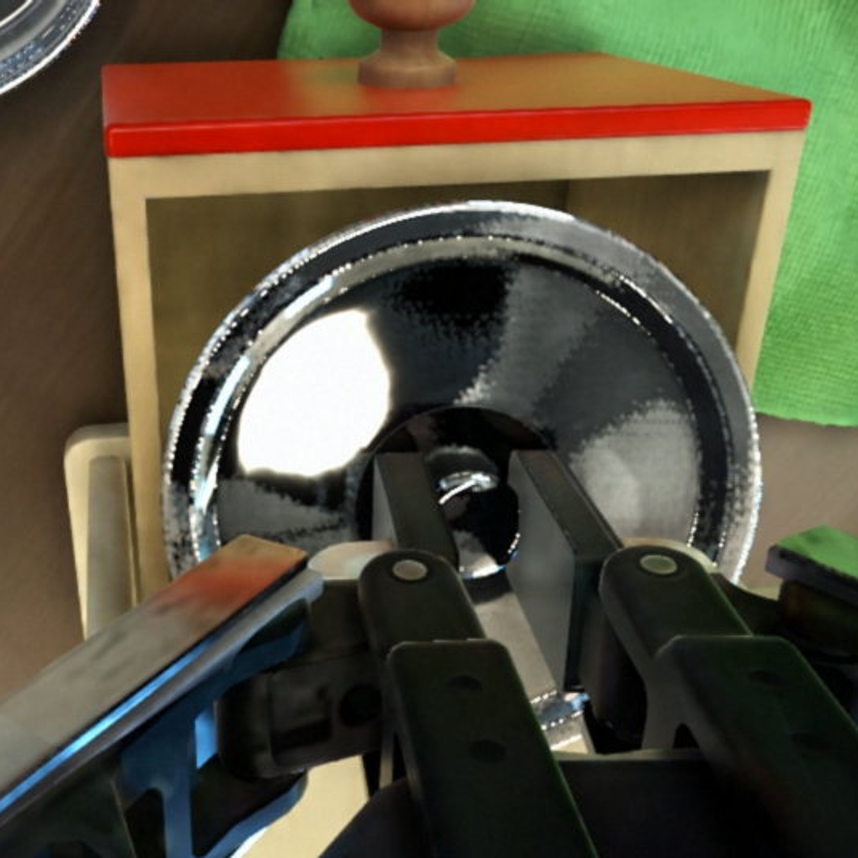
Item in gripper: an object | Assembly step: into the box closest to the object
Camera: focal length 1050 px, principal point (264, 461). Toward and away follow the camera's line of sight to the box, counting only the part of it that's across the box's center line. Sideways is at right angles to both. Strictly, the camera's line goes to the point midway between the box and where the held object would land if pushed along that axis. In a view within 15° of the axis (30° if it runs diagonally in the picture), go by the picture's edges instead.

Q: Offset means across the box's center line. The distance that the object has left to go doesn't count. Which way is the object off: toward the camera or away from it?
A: Toward the camera, 7 mm.
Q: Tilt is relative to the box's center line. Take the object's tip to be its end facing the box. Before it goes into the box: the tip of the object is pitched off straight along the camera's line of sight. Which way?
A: Away from the lens
